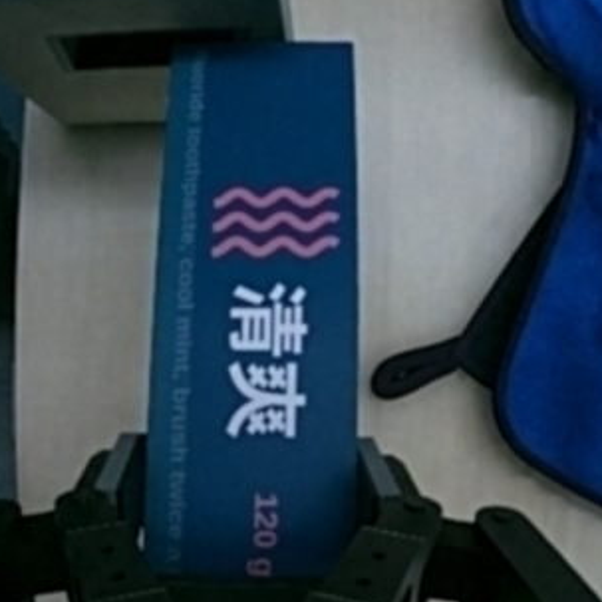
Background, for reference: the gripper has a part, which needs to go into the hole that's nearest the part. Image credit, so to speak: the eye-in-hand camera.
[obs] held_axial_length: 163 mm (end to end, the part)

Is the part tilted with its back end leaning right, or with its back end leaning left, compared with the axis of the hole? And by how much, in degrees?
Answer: left, 1°
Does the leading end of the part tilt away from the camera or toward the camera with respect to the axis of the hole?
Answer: away
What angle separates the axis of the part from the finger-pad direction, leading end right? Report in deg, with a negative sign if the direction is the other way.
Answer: 1
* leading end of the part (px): (258, 66)
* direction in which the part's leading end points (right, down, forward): [0.04, -0.99, 0.10]
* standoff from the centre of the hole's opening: 4.5 mm
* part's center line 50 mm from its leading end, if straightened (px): (251, 224)
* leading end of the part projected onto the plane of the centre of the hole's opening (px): (259, 52)
